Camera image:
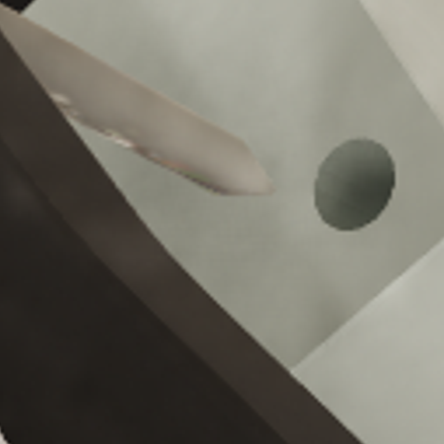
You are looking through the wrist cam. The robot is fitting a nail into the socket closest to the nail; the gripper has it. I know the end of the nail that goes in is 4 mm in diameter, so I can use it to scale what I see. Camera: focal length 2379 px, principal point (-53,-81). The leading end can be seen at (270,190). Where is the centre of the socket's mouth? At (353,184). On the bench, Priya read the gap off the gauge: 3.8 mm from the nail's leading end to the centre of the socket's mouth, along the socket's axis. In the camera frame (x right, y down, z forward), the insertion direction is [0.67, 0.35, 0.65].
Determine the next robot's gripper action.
Move the nail 2.7 mm toward the top of the picture and 2.8 mm toward the viewer. Then guide it straight in.

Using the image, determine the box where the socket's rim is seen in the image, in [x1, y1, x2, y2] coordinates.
[313, 138, 394, 230]

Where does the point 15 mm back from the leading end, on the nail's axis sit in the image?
(125,111)

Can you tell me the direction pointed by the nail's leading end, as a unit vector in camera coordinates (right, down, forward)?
[0.66, 0.39, 0.64]

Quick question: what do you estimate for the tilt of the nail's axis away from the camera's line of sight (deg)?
40

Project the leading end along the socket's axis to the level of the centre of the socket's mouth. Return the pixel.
(304,206)
